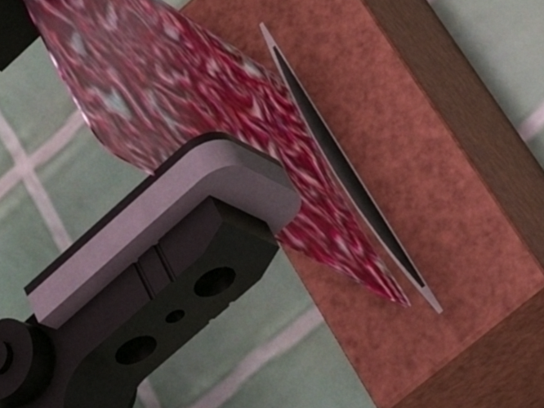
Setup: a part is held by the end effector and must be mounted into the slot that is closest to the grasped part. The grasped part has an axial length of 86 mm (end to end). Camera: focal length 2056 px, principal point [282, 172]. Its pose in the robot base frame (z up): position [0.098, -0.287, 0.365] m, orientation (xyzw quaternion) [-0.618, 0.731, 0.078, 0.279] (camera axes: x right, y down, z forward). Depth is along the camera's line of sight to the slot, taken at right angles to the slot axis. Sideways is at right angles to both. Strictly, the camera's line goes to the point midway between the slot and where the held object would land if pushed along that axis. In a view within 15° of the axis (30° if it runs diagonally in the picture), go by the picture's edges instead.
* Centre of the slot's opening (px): [340, 166]
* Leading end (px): [344, 193]
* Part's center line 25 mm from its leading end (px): [266, 147]
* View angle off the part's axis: 37 deg
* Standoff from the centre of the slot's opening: 6.3 mm
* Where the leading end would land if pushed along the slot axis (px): [361, 201]
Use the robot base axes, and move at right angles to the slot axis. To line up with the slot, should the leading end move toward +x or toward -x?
+x
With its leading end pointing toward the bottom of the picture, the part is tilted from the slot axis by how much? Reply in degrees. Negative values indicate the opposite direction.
3
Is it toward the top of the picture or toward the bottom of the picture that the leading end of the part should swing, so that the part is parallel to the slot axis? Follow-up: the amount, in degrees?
Up, 3 deg
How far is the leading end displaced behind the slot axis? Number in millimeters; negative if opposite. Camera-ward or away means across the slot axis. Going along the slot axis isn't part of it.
-7.1
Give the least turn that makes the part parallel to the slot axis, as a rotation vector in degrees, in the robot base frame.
[2, -6, 0]
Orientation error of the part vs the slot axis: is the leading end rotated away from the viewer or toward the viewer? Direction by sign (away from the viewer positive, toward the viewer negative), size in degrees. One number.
-5
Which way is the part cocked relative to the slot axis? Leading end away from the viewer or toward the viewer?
Toward
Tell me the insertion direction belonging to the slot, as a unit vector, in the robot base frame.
[0.00, 0.00, -1.00]
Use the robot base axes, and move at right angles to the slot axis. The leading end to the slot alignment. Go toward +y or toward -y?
+y
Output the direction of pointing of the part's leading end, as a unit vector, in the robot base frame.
[-0.10, -0.04, -0.99]
